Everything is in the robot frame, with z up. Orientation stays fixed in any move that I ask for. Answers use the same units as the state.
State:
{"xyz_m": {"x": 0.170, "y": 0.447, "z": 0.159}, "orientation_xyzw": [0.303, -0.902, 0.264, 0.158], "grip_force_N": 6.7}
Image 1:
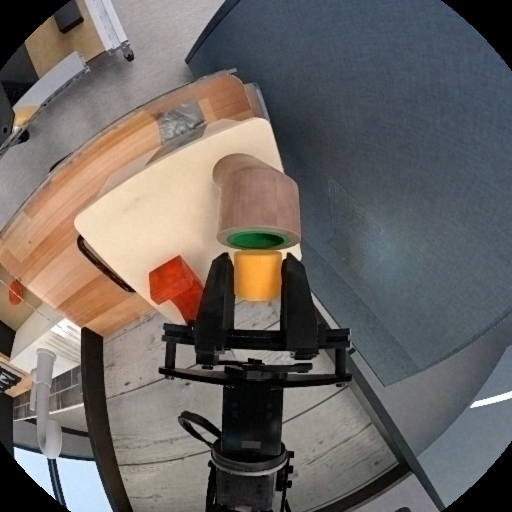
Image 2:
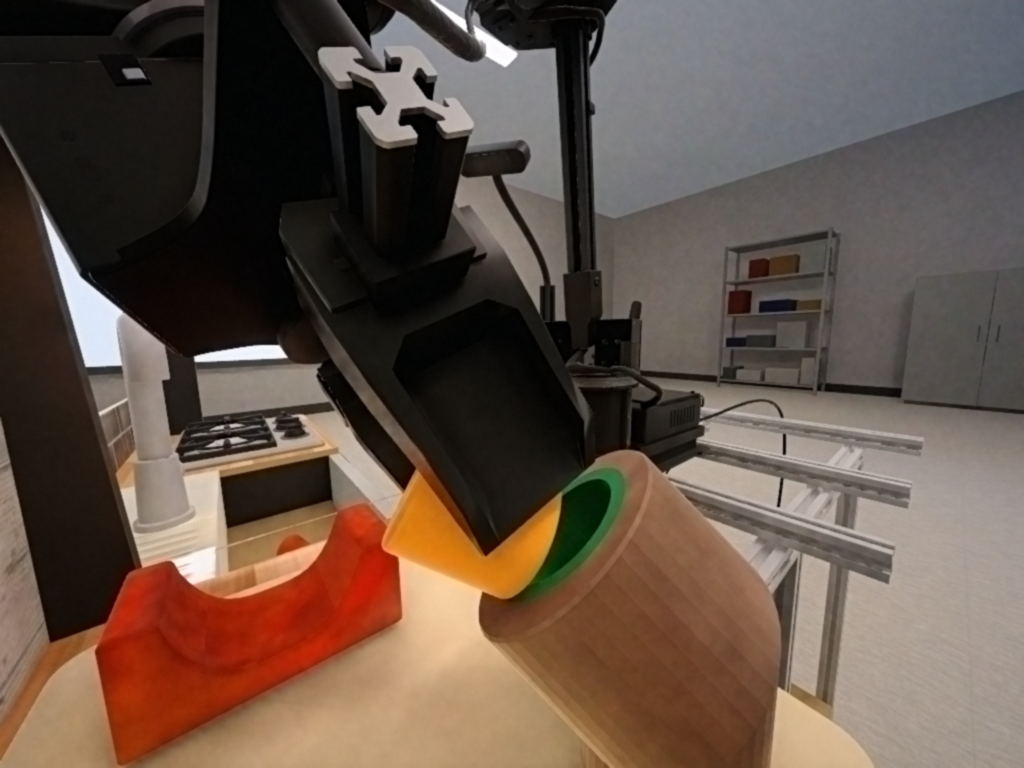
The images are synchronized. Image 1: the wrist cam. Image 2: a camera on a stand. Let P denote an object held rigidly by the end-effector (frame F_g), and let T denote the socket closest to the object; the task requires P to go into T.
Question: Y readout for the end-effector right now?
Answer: 0.447

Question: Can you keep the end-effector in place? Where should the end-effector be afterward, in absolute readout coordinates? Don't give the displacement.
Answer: {"x": 0.170, "y": 0.447, "z": 0.159}

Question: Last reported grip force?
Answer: 6.7 N
